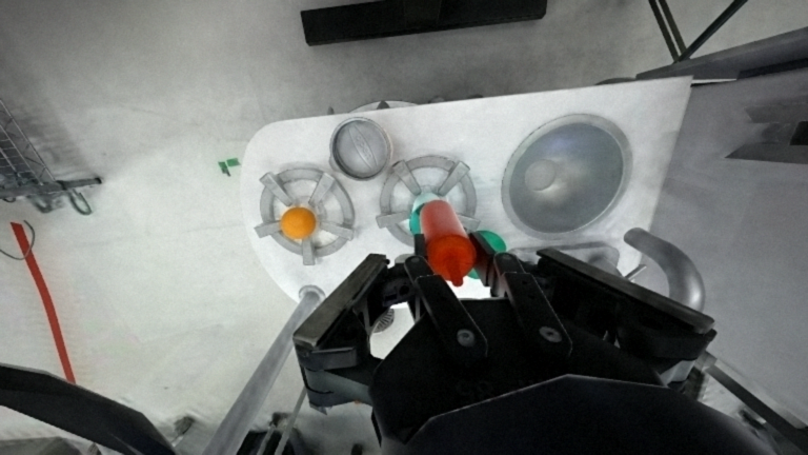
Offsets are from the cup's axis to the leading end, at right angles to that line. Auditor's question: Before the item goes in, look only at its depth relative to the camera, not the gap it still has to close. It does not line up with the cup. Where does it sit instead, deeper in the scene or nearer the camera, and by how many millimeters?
Nearer the camera, 12.1 mm

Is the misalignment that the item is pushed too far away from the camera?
No

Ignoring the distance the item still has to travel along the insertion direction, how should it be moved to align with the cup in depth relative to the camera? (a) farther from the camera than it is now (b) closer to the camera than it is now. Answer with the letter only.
a

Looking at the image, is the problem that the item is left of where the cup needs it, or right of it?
It's right of it.

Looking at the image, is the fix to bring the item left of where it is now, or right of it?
The fix is to bring it left.
